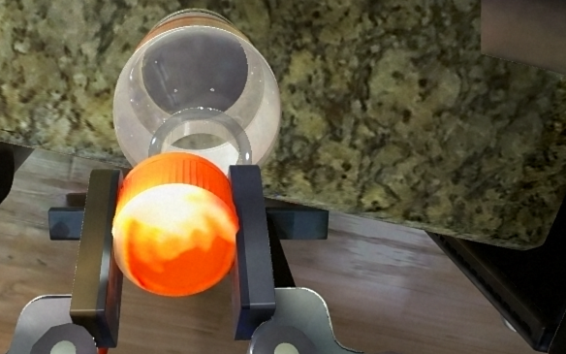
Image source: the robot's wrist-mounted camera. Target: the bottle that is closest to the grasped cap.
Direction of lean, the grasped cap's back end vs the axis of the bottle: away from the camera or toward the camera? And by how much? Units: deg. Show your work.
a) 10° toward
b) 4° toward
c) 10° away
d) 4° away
Leading end at (176, 206)
10 mm back along its center line: (176, 228)
If it were straight, that would be at (175, 225)
The difference has a component of 2.7 px away from the camera
At about 3.95 px/mm, that's 2.7 / 3.95 = 0.7 mm
Its back end leans asin(0.7 / 10) = 4° that way, so its leading end points toward the camera
=> d

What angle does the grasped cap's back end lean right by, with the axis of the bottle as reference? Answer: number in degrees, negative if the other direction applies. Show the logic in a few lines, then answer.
Leading end at (176, 206)
10 mm back along its center line: (176, 228)
If it were straight, that would be at (175, 225)
The difference has a component of 0.9 px right
At about 4.34 px/mm, that's 0.9 / 4.34 = 0.2 mm
Its back end leans asin(0.2 / 10) = 1° that way, so its leading end points left
=> 1

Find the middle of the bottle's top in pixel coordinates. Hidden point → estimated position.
(200, 158)

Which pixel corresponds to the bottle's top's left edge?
(147, 159)

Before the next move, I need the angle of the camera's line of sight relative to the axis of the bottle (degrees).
20°

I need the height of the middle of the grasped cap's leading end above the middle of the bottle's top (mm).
34.6 mm

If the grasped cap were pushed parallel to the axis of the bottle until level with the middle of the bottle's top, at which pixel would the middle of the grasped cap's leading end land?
(179, 158)

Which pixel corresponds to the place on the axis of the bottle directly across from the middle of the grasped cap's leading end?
(202, 207)
